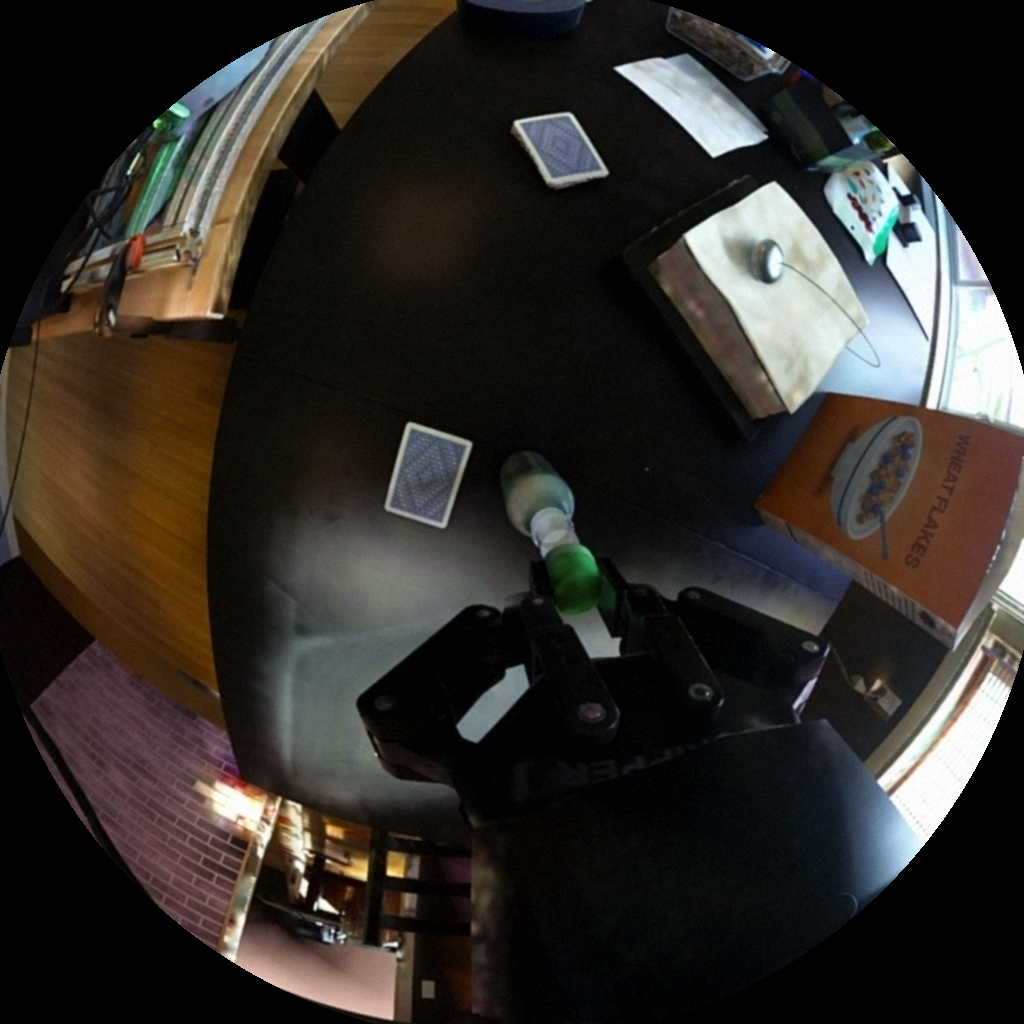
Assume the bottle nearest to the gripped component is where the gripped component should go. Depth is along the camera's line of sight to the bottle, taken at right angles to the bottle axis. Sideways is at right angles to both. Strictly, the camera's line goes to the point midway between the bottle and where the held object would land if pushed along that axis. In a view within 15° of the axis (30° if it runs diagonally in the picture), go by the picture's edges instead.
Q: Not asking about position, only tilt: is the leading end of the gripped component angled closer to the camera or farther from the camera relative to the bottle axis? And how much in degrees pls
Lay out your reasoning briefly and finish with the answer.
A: If it were straight, the gripped component would be seen about 31° from end-on
It's seen about 38° from end-on
Its back end leans 38 - 31 = 7° farther from the camera, so its leading end points closer to the camera
Answer: 7° closer

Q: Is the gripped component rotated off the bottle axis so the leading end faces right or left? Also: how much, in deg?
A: 5° right

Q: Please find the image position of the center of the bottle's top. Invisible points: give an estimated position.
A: [560, 547]

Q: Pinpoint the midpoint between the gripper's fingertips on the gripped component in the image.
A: [568, 578]

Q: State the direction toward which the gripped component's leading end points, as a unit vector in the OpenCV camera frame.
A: [-0.05, -0.46, 0.89]

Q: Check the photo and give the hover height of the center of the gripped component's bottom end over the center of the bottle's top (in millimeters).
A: 18.7

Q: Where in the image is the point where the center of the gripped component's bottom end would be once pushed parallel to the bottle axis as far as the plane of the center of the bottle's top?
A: [559, 548]
